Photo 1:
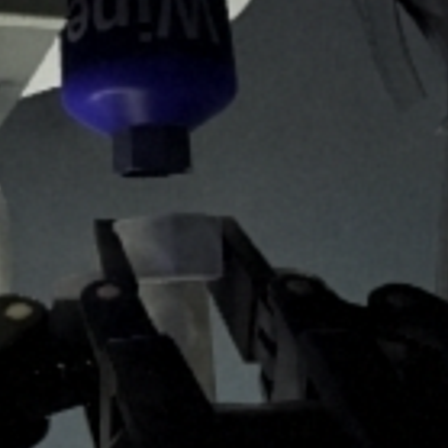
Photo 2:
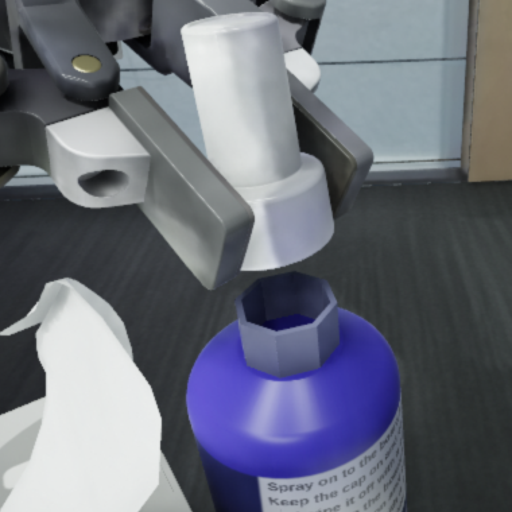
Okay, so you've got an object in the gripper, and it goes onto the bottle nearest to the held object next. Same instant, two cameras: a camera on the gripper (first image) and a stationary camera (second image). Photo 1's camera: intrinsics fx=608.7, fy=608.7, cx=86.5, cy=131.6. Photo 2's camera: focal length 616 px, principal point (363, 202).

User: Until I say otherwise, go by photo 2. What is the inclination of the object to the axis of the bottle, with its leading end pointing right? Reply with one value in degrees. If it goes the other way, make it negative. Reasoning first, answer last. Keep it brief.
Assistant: Leading end at (269, 236)
30 mm back along its center line: (245, 104)
If it were straight, that would be at (254, 106)
The difference has a component of 8.7 px left
At about 5.15 px/mm, that's 8.7 / 5.15 = 1.7 mm
Its back end leans asin(1.7 / 30) = 3° that way, so its leading end points right
Final answer: 3

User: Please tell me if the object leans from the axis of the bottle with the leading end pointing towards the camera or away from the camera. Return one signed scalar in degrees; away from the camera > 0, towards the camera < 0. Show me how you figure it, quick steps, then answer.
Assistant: Leading end at (269, 236)
30 mm back along its center line: (245, 104)
If it were straight, that would be at (254, 106)
The difference has a component of 3.3 px away from the camera
At about 1.71 px/mm, that's 3.3 / 1.71 = 1.9 mm
Its back end leans asin(1.9 / 30) = 4° that way, so its leading end points towards the camera
Final answer: -4

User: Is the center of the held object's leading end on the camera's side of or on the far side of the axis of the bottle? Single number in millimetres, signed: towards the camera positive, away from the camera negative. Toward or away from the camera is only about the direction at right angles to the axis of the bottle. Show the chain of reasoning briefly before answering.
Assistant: Photo 2: leading end at (269, 236), bottle at (285, 301)
Photo 1: leading end at (166, 221), bottle at (153, 172)
Let g be the gap along the axis, d the offset away from photo 2's camera, and s the offset to the right in photo 2
s ≈ -1.8 mm
In photo 2 it looks 14.4 mm out along the axis: 0.79 g + 0.61 d = 14.4
In photo 1 it looks 13.3 mm out along the axis: 0.99 g - 0.09 d + 0.1 s = 13.3
Solving: g = 14.1 mm, d = 5.3 mm
Final answer: -5.3

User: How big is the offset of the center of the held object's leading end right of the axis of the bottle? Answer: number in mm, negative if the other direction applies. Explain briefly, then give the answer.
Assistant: Leading end at (269, 236), bottle at (285, 301)
Gap along the axis ≈ 14.1 mm
Pushed straight on, it lands at (275, 288)
Its miss has a component of 8.2 px left
Scale that way ≈ 4.46 px/mm
Offset = 8.2 / 4.46 = 1.8 mm
Final answer: -1.8
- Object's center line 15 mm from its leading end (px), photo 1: (170, 279)
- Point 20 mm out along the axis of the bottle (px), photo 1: (158, 244)
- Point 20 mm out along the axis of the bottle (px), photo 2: (277, 224)
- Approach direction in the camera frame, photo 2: [0.03, 0.88, 0.48]
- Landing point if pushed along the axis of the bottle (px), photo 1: (162, 170)

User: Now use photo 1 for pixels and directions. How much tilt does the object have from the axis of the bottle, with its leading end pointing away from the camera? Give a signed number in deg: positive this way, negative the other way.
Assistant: 5

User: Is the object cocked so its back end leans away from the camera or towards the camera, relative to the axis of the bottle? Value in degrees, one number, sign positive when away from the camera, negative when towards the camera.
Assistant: -5
